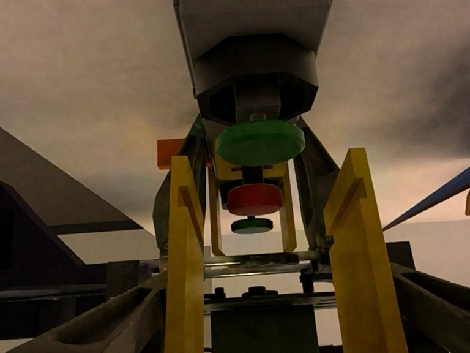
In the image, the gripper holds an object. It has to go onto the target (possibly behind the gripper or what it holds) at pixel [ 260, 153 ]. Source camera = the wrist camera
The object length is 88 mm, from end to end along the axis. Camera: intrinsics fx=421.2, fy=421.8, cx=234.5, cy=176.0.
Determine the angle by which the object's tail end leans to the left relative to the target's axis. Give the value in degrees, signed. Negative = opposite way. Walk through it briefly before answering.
Leading end at (265, 187)
50 mm back along its center line: (277, 336)
If it were straight, that would be at (278, 337)
The difference has a component of 1.4 px to the left
At about 3.22 px/mm, that's 1.4 / 3.22 = 0.4 mm
Its tail end leans asin(0.4 / 50) = 0° that way
Answer: 0
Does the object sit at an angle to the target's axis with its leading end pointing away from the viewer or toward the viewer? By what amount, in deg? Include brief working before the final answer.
If it were straight, the object would be seen about 75° from end-on
It's seen about 64° from end-on
Its tail end leans 75 - 64 = 11° toward the viewer, so its leading end points away from the viewer
Answer: Away, 11°
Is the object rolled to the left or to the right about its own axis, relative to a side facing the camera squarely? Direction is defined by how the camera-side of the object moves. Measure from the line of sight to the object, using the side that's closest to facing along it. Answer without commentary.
Right
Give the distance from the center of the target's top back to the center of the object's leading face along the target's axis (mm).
12.6 mm
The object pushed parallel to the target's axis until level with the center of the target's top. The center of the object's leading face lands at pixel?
(262, 154)
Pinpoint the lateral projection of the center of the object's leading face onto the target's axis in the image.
(263, 187)
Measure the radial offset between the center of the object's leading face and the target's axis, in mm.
0.6 mm
